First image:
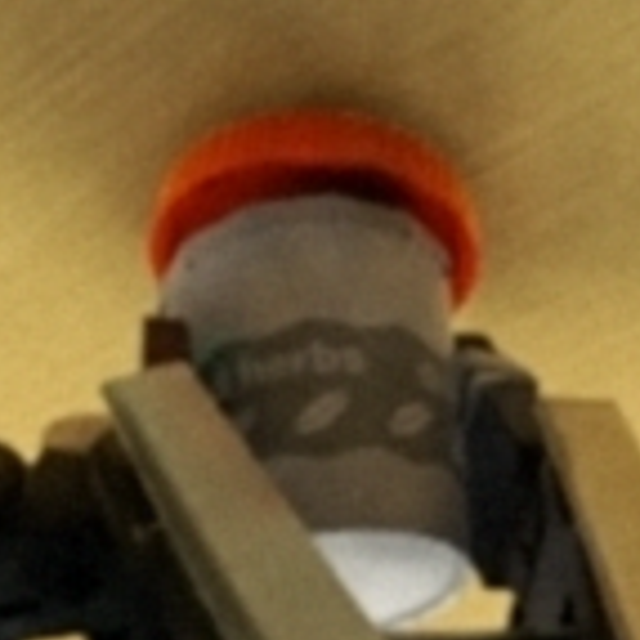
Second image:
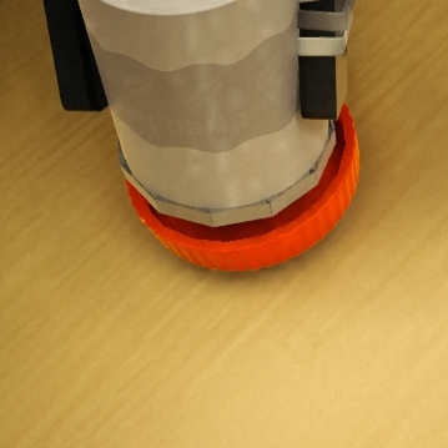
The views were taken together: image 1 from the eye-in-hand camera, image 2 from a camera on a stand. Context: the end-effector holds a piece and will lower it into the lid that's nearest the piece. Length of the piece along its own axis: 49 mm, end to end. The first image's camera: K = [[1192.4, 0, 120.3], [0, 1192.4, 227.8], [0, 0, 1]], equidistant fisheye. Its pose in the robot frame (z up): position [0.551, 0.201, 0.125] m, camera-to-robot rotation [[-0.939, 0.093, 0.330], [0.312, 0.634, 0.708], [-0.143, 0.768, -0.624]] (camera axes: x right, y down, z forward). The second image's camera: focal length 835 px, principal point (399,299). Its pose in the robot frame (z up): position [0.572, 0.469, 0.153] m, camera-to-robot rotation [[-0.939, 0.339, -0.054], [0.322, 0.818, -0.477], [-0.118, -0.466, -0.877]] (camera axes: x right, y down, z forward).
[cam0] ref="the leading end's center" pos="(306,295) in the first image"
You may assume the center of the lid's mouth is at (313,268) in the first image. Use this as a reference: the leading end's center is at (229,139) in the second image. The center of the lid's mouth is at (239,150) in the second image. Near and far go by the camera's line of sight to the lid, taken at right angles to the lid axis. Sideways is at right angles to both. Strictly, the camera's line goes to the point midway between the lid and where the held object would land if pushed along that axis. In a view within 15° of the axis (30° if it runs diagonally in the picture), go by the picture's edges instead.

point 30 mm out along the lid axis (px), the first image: (302,436)
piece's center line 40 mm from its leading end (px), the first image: (328,529)
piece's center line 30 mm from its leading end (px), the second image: (202,29)
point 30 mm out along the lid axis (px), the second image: (193,50)
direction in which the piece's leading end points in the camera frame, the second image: [-0.01, 0.50, 0.86]
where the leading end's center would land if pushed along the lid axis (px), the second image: (235,153)
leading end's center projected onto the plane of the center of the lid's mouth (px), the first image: (307,270)
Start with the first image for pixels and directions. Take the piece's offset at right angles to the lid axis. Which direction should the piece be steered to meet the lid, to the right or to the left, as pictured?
It should be steered to the right.
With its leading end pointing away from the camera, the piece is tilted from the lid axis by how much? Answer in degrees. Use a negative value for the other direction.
1
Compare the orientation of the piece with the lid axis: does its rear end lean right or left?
right
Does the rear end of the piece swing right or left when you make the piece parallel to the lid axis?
left
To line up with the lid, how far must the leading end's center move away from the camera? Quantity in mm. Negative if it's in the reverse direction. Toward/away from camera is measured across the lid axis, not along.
-1
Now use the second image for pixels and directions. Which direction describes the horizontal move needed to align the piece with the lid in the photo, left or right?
Right
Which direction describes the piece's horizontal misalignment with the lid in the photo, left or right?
Left
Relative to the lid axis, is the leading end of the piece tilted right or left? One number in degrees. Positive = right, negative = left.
-8
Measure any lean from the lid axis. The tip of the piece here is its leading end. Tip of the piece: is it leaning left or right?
Left.
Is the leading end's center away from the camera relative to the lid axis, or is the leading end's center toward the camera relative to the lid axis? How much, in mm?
0 mm
